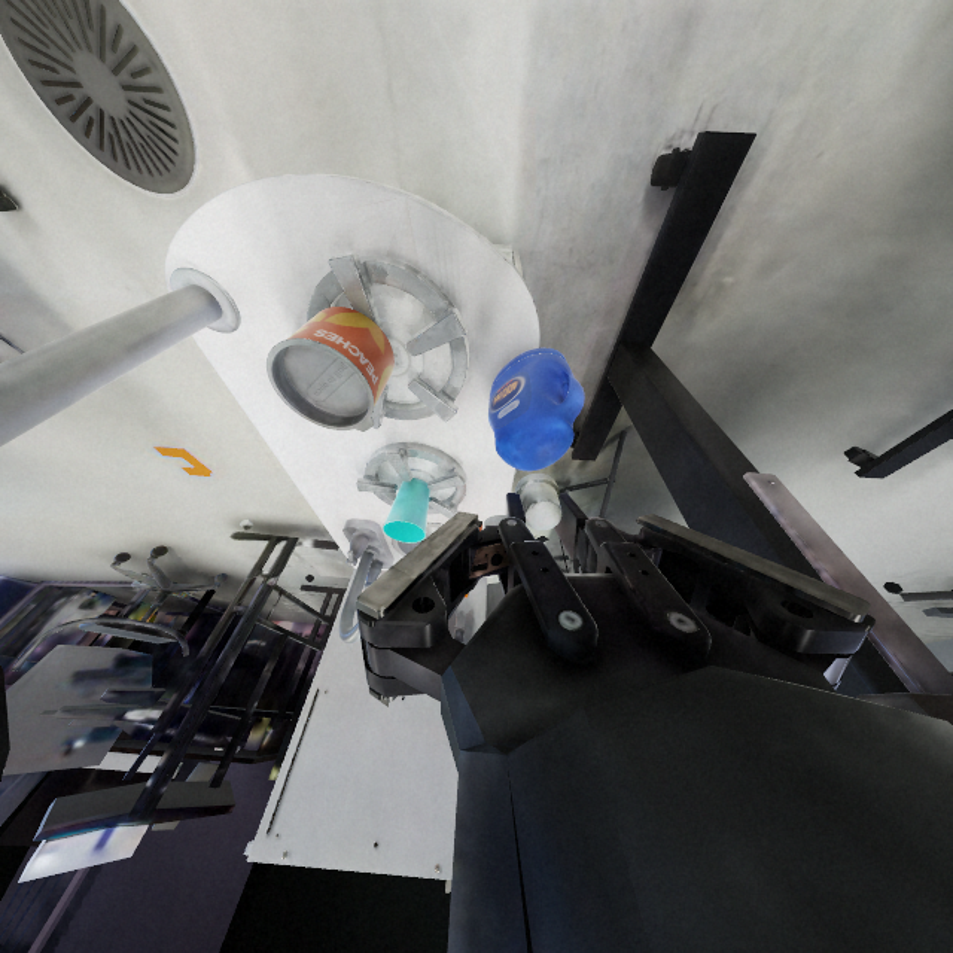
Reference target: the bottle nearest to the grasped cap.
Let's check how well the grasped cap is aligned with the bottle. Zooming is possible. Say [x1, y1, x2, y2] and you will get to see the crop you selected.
[460, 450, 610, 600]
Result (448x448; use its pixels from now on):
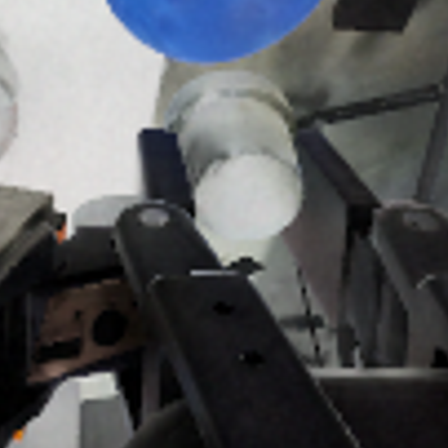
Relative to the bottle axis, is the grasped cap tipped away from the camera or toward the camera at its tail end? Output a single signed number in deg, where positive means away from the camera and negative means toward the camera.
-20
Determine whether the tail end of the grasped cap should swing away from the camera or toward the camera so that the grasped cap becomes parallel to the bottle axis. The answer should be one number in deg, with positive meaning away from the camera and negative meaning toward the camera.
20
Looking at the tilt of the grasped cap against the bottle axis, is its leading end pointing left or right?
Left
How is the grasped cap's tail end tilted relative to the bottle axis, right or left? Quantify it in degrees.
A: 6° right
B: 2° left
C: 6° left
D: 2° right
A
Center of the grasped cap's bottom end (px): (226, 125)
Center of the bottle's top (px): (233, 33)
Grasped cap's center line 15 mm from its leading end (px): (239, 166)
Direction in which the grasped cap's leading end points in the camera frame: [0.03, -0.46, 0.89]
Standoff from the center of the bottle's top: 25.1 mm
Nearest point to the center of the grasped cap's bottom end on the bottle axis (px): (245, 122)
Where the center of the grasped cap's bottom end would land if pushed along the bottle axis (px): (216, 35)
